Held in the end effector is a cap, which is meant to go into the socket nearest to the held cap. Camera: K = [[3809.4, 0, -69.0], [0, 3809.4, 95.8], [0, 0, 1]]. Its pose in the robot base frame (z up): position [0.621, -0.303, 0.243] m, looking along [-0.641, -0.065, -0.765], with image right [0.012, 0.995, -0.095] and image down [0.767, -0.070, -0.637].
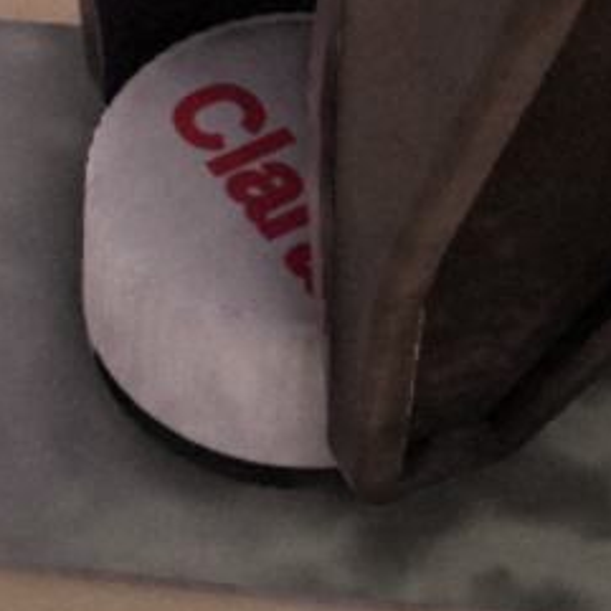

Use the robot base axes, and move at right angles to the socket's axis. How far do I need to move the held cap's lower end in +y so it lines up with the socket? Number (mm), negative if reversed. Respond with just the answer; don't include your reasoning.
+0.4

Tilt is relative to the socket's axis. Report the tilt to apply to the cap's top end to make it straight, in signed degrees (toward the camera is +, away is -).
+2°

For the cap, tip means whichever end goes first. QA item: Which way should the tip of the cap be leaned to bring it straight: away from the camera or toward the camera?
The tip should be leaned 2° away from the camera.

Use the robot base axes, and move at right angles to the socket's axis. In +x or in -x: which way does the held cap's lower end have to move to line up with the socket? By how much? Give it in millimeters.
-x, 0.1 mm

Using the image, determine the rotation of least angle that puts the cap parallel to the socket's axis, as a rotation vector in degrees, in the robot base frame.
[4, 2, 0]

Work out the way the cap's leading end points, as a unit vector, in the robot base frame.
[0.04, -0.07, -1.00]

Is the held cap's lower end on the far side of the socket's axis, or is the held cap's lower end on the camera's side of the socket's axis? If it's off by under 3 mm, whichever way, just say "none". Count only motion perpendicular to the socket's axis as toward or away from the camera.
none

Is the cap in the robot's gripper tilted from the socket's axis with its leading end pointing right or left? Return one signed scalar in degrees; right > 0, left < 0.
-4

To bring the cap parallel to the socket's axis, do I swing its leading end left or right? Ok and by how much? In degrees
right, 4°

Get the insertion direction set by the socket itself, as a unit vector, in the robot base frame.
[0.00, 0.00, -1.00]
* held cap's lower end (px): [302, 289]
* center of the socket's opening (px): [309, 303]
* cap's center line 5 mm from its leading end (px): [305, 243]
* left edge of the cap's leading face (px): [82, 287]
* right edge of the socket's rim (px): [534, 297]
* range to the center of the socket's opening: 26.8 cm
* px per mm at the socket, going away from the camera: 11.5
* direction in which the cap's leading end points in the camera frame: [0.03, 0.67, 0.74]
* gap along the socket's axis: 1.8 mm
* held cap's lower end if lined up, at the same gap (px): [308, 288]
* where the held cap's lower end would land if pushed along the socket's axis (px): [303, 305]
